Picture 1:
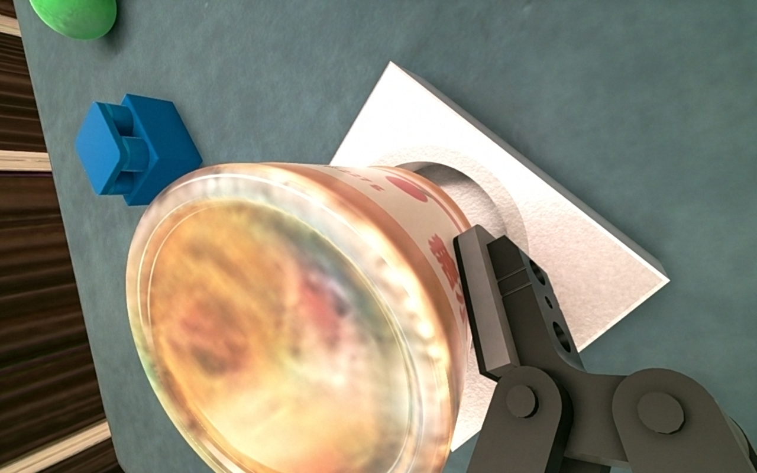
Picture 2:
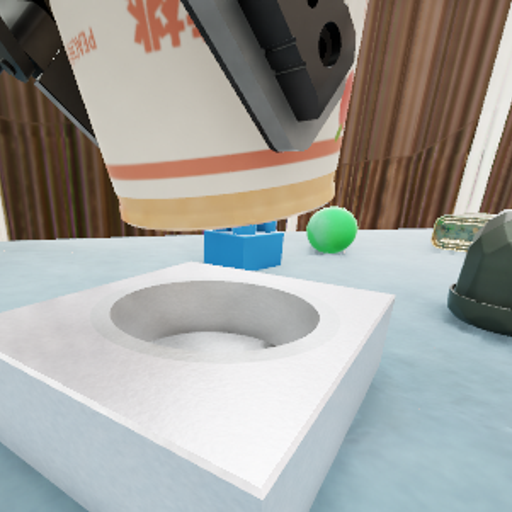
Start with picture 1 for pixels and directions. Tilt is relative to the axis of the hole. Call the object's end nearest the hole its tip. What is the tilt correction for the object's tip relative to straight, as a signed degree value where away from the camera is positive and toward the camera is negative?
-3°
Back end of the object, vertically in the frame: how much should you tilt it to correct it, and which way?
10°, up
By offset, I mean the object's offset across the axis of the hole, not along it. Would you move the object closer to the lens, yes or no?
No
